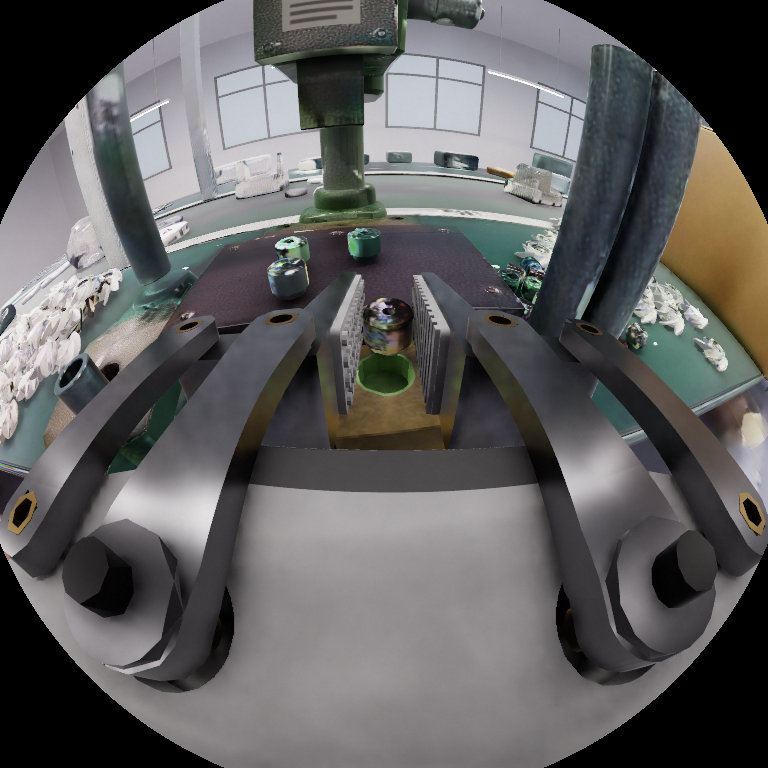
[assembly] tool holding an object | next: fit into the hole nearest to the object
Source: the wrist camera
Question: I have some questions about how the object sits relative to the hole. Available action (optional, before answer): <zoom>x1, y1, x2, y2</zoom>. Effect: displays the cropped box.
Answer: <zoom>340, 290, 480, 430</zoom>
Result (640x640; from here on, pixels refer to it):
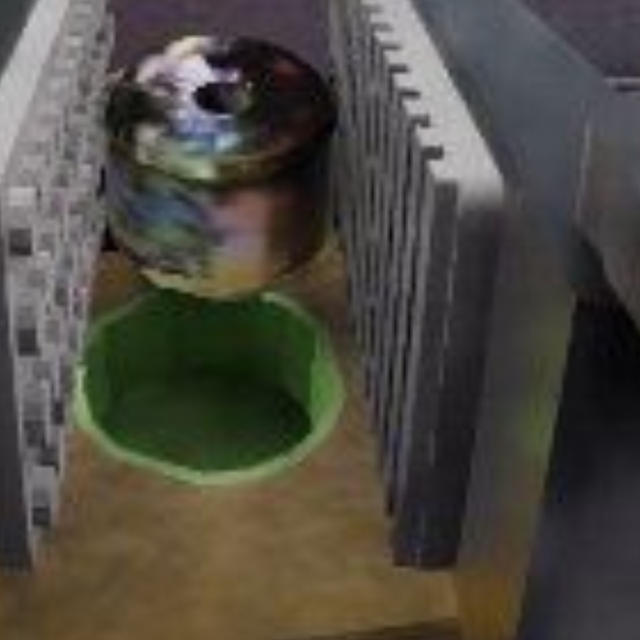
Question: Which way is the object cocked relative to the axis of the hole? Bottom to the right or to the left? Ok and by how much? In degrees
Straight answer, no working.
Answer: 0°
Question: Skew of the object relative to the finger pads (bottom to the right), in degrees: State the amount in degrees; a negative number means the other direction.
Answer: 0
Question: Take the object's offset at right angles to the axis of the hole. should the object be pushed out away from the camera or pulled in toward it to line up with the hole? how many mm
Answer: pulled in toward the camera, 10.5 mm
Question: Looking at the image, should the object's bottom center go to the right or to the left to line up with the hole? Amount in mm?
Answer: 0.9 mm left
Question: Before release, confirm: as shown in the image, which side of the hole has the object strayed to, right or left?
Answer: Right
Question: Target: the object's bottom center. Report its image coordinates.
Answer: [219, 251]
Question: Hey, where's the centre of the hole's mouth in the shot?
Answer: [207, 374]
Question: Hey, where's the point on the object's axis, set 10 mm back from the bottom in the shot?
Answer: [220, 162]
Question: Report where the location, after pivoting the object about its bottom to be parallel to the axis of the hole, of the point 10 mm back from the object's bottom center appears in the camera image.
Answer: [221, 160]
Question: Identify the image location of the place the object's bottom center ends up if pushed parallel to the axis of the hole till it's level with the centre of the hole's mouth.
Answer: [219, 287]
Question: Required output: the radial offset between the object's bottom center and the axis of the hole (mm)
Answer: 10.6
